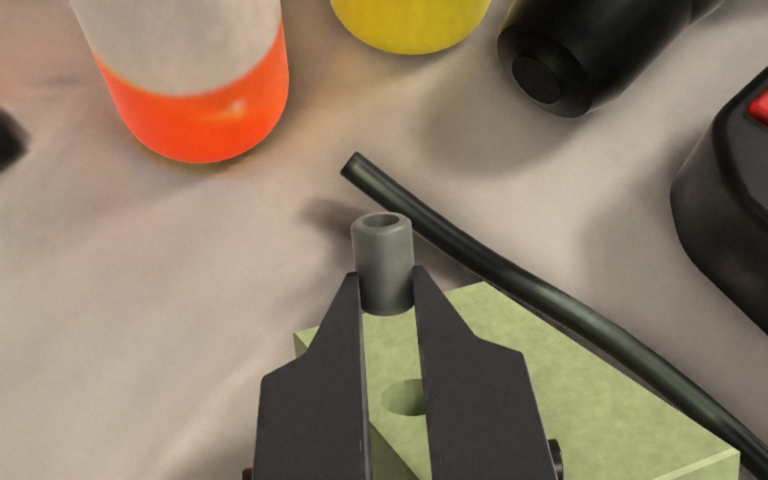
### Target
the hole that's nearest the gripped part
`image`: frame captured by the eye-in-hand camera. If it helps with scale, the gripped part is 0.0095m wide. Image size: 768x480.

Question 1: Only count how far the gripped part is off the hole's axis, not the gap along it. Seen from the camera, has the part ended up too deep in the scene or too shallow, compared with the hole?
Too shallow
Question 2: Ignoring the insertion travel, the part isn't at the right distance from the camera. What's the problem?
It's too close to the camera.
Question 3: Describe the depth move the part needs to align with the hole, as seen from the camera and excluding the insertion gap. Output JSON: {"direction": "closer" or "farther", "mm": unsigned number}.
{"direction": "farther", "mm": 1.8}
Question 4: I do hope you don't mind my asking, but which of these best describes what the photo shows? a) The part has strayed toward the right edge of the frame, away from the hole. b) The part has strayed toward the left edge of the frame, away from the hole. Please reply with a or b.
b
